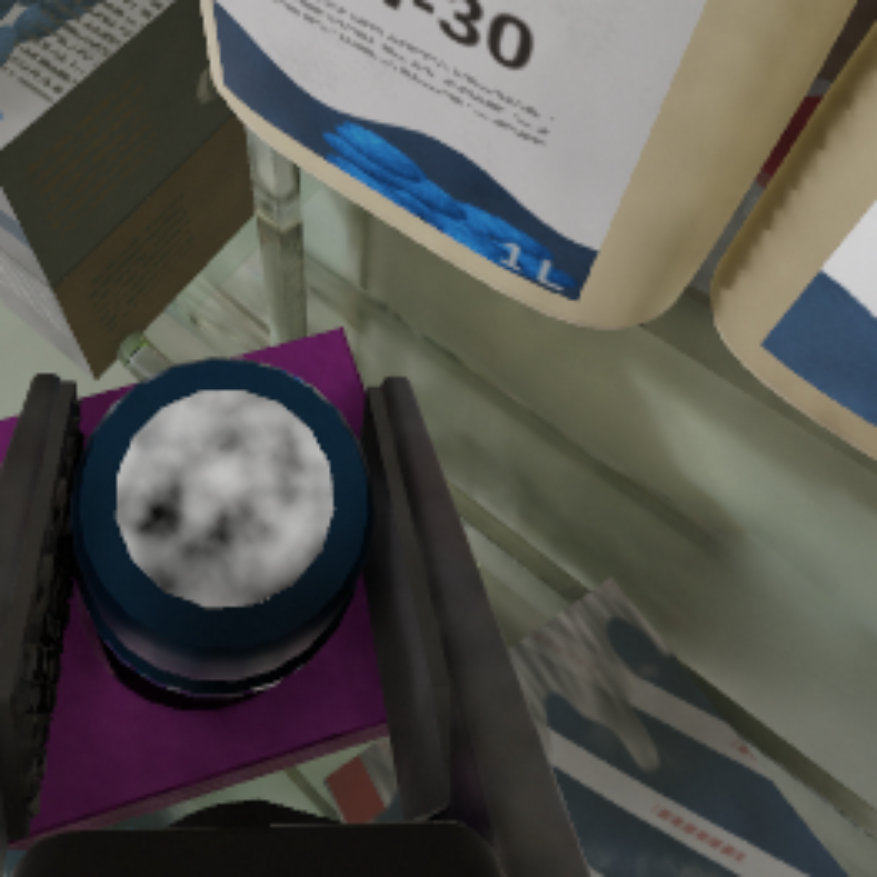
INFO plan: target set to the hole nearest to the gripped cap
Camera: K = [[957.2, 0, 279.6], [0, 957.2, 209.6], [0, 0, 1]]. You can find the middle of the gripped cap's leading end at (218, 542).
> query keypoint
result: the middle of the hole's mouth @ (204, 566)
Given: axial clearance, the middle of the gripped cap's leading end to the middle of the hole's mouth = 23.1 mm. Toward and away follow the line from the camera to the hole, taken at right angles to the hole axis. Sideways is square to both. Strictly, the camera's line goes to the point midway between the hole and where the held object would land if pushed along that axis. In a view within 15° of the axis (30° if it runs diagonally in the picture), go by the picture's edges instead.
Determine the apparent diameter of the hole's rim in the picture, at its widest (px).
273
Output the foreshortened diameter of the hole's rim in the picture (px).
254
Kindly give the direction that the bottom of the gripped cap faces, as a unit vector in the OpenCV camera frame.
[-0.09, 0.54, 0.83]
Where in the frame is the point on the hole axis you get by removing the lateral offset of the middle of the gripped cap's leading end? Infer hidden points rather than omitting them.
(187, 526)
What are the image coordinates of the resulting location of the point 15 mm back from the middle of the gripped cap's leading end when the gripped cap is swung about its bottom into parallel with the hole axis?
(208, 511)
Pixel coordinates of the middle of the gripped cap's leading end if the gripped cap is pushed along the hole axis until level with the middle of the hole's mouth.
(232, 580)
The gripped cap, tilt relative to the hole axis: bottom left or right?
Left
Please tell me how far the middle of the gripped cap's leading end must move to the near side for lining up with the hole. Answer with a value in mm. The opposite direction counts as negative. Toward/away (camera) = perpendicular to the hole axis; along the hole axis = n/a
-4
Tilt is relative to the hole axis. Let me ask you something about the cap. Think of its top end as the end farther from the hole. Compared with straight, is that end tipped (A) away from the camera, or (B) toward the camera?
B
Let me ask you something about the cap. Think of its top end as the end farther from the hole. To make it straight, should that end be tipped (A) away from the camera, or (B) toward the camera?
A
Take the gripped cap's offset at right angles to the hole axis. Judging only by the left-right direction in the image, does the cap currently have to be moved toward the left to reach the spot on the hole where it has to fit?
Yes
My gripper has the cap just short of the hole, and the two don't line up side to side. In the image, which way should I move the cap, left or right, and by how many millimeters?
Left, 4 mm
